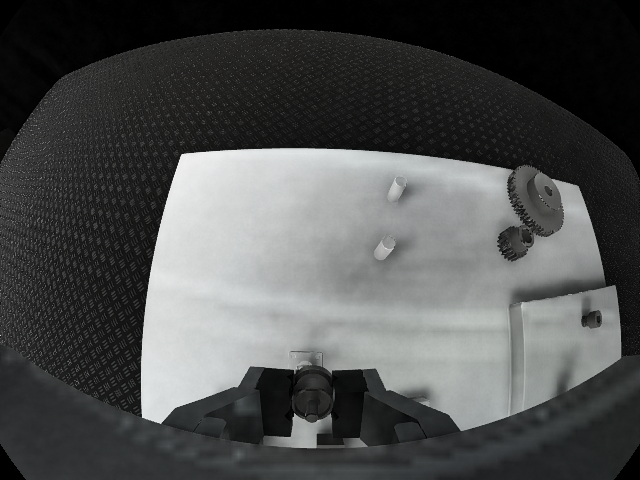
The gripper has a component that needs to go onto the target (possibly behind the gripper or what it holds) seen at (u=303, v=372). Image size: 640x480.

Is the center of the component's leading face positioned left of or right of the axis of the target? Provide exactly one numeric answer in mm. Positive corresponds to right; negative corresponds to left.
+4.5
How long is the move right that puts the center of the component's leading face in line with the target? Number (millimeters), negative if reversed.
-4.5
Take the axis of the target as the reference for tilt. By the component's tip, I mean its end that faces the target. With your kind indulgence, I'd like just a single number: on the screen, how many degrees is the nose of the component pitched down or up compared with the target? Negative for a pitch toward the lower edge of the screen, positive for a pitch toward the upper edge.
+20°
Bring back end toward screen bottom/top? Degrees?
Toward screen top, 20°
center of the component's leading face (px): (313, 382)
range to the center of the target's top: 12.6 cm
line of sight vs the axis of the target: 9 deg
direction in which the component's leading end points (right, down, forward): [0.00, 0.02, 1.00]
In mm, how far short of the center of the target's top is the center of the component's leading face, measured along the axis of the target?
Unclear from nearly end-on: roughly 25 to 39 mm. A look from the side would help.
